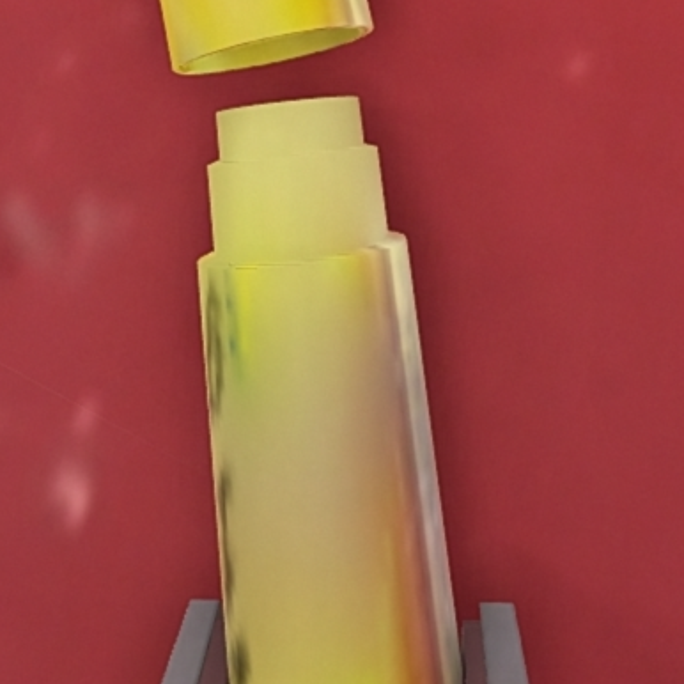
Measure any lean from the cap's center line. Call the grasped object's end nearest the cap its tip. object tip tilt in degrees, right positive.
6
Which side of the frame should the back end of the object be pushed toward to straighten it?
Right
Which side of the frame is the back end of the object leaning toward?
Left
